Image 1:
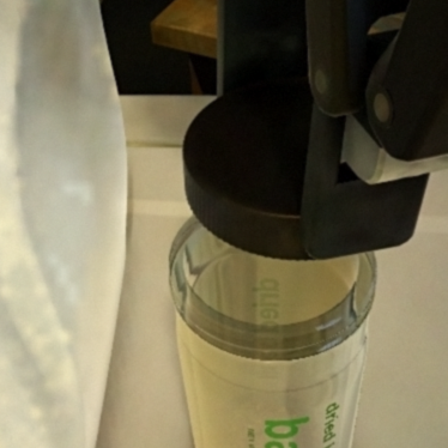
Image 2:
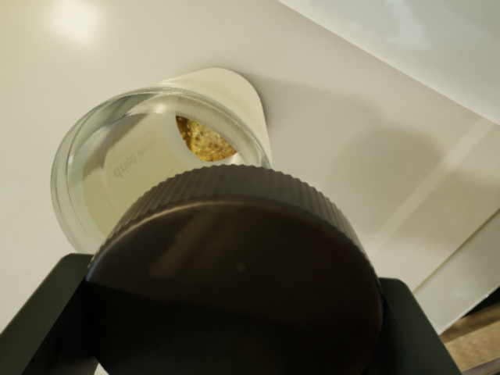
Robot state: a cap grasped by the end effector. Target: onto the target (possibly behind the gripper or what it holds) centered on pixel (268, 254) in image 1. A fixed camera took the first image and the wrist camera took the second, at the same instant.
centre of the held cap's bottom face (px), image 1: (293, 181)
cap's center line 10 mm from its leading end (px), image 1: (295, 148)
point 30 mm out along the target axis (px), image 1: (267, 153)
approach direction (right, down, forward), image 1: [0.20, 0.70, 0.68]
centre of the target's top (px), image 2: (163, 210)
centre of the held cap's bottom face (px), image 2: (235, 281)
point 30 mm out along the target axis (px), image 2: (93, 329)
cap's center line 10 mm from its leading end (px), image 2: (232, 320)
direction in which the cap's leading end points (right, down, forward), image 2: [0.01, -0.40, 0.92]
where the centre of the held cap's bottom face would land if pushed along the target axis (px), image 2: (236, 268)
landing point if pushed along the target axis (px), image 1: (293, 195)
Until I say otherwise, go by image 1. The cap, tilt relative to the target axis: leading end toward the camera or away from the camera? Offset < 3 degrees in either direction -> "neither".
neither
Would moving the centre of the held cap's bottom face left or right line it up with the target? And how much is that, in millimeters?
left, 5 mm
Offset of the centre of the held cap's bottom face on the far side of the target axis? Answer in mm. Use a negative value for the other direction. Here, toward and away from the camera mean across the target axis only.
19
